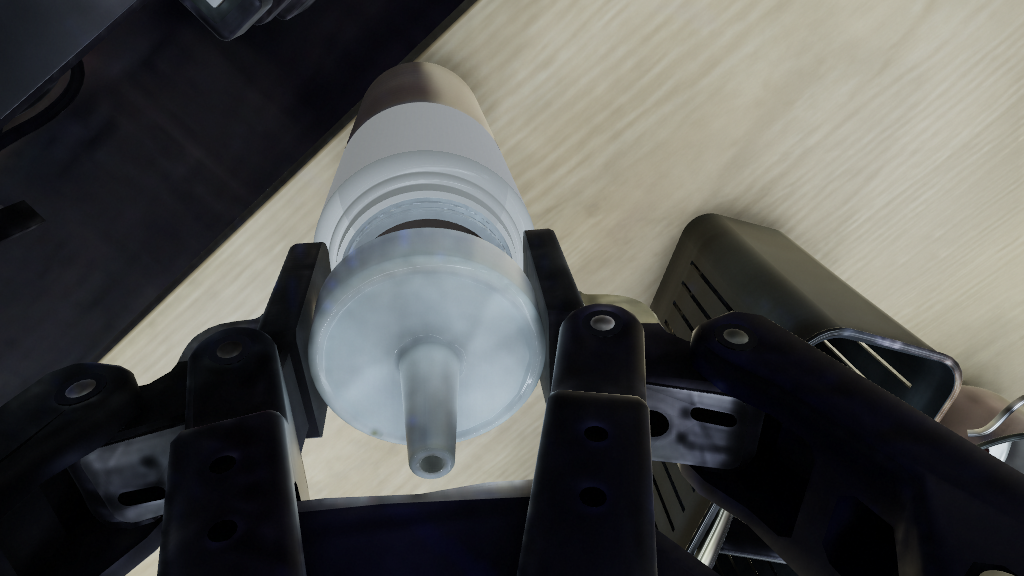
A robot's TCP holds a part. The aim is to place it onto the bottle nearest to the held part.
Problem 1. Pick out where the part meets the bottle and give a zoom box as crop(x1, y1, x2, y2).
crop(190, 70, 640, 520)
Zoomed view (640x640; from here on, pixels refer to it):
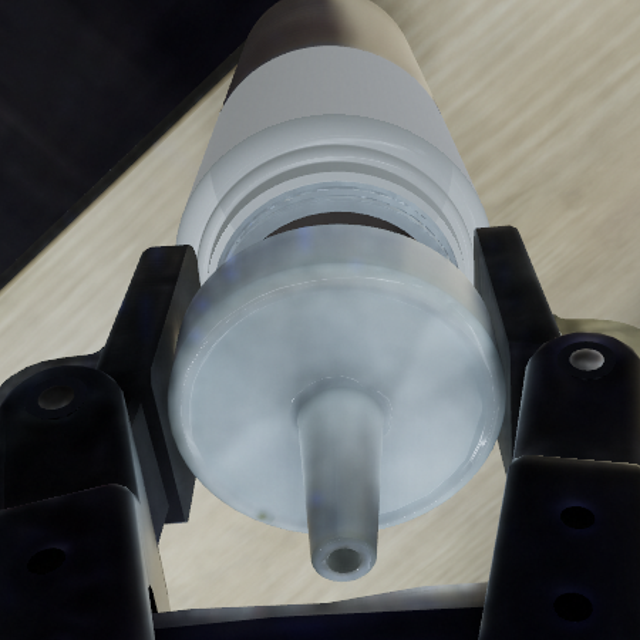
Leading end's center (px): [339, 364]
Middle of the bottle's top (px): [340, 313]
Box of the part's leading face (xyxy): [176, 222, 494, 484]
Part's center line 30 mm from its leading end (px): [343, 534]
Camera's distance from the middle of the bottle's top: 13.4 cm
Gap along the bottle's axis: 0.0142 m
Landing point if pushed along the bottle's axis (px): [337, 314]
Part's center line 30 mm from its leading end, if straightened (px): [345, 514]
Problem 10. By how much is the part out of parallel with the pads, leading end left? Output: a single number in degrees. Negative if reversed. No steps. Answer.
0
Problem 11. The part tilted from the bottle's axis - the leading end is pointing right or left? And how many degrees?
Right, 1°
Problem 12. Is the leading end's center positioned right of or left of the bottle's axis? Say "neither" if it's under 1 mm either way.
neither
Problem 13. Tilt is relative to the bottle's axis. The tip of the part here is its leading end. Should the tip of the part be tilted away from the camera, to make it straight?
Yes
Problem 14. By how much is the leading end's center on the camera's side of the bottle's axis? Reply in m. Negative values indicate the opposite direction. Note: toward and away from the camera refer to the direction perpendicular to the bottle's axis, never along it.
-0.0002
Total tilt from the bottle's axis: 5°
